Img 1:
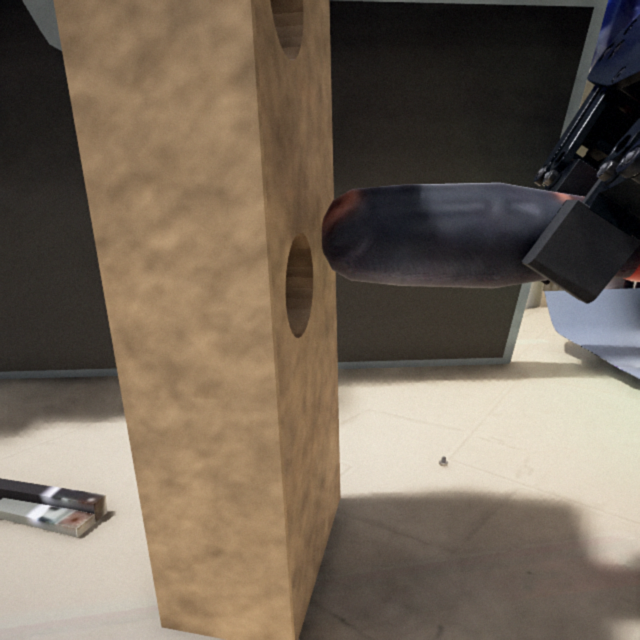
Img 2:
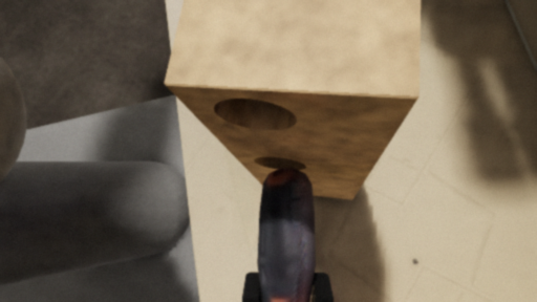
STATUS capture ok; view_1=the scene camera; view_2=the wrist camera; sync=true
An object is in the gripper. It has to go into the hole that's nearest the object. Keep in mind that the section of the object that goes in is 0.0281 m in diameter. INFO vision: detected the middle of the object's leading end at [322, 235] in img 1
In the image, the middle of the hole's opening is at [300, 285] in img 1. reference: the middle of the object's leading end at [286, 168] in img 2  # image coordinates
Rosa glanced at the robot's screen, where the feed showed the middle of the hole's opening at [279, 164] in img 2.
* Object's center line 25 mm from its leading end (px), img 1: [411, 235]
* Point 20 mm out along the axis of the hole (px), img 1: [371, 287]
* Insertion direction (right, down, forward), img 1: [-0.97, -0.05, 0.22]
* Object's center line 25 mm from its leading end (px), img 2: [287, 217]
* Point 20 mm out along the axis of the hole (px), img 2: [275, 199]
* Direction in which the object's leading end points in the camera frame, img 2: [0.01, -0.97, 0.26]
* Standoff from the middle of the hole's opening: 5.2 mm
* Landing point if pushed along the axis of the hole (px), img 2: [288, 159]
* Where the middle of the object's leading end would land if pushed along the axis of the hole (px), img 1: [304, 235]

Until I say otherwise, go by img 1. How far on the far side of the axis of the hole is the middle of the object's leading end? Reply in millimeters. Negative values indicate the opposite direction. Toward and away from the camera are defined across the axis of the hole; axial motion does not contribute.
+2.8

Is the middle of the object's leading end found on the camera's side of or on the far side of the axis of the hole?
Far side

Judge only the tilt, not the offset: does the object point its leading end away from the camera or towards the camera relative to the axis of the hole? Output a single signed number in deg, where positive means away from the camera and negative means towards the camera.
-7.1

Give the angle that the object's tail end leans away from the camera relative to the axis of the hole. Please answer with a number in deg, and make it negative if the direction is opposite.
+7.1

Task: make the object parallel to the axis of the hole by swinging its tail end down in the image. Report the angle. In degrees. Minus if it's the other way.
+0.5

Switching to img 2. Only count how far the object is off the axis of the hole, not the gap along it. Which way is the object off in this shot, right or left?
It's off to the right.

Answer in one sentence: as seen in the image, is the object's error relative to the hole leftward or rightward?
Its error is rightward.
